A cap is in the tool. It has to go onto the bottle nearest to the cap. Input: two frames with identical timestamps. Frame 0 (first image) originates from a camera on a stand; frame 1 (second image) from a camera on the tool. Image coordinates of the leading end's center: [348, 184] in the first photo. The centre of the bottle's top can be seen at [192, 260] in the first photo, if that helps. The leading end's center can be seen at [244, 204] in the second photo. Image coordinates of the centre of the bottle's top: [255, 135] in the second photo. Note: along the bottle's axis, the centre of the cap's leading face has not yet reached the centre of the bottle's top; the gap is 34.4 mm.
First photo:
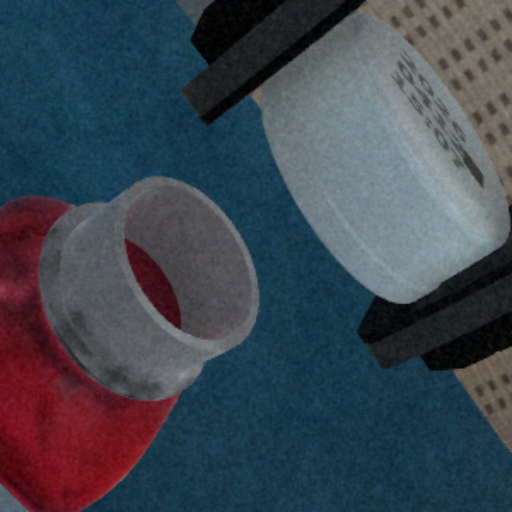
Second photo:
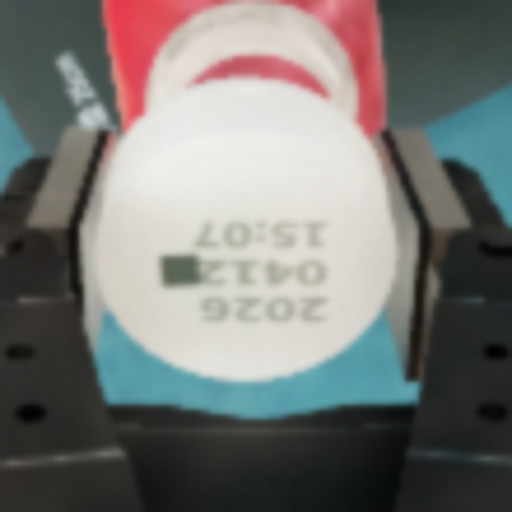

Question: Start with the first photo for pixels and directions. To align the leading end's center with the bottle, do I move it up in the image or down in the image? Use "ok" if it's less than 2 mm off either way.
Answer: Up

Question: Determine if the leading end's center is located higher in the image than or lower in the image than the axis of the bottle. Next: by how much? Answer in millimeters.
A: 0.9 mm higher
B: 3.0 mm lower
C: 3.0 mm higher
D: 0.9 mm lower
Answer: B

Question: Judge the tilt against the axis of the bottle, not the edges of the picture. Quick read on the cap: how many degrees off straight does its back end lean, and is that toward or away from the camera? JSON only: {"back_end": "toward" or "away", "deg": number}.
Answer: {"back_end": "away", "deg": 6}

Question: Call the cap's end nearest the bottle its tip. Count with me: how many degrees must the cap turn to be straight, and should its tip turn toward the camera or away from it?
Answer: 6 degrees, away from the camera.

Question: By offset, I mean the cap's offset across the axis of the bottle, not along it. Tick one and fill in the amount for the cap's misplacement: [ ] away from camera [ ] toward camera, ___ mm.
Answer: Toward camera, 2.4 mm

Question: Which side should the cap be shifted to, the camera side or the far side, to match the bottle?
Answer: The far side, 2.4 mm.
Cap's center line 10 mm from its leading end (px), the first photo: [401, 148]
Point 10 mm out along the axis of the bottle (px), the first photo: [232, 235]
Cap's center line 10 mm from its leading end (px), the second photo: [245, 241]
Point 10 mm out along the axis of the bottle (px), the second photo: [257, 157]
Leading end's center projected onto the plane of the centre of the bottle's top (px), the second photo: [240, 120]
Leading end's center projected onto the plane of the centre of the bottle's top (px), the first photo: [193, 279]
